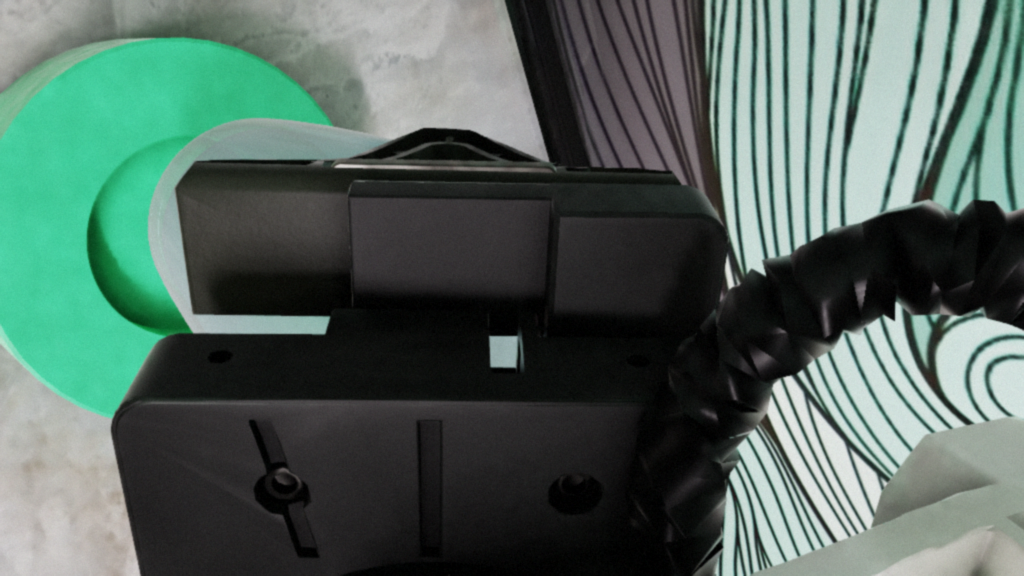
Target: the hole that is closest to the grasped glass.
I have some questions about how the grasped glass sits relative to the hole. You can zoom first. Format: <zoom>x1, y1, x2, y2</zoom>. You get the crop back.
<zoom>0, 0, 470, 470</zoom>
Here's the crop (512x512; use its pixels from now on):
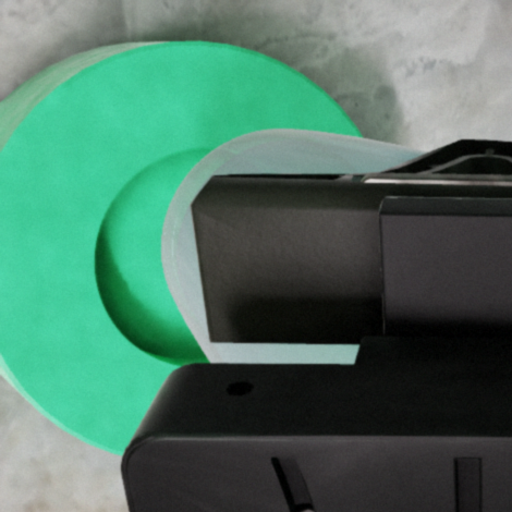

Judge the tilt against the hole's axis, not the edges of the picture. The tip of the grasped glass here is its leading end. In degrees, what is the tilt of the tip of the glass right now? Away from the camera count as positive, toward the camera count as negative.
-5°

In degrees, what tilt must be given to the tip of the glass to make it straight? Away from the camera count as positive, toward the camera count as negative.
+5°

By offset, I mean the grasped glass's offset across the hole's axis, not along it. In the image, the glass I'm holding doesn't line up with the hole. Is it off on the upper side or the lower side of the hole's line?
upper
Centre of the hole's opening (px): [211, 259]
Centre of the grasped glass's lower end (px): [268, 236]
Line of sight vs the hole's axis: 24°
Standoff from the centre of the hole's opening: 30.4 mm
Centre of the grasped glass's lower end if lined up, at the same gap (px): [258, 277]
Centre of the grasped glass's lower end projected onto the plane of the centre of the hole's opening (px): [220, 221]
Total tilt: 10°
